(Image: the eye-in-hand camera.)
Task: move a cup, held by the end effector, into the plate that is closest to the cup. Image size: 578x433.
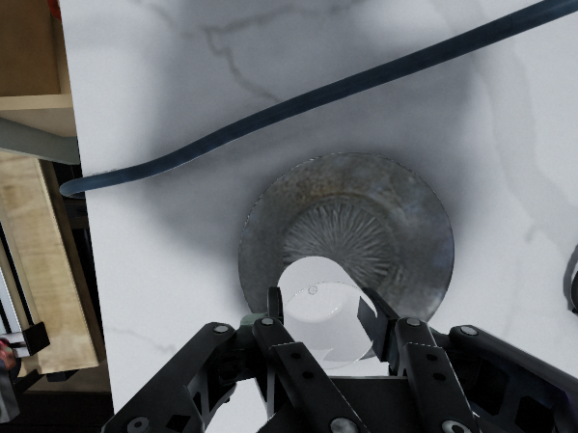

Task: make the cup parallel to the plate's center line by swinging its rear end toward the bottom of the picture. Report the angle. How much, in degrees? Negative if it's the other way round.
-6
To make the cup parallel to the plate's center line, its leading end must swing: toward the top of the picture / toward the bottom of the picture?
down
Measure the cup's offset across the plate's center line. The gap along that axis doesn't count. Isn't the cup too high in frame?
No
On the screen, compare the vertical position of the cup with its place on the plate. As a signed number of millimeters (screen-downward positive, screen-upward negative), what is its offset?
+15 mm
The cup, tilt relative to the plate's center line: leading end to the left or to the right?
left
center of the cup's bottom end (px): (312, 289)
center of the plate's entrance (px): (343, 264)
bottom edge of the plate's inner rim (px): (337, 360)
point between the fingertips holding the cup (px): (318, 302)
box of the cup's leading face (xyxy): [277, 255, 347, 321]
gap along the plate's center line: 0.5 cm
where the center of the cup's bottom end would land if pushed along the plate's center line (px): (311, 287)
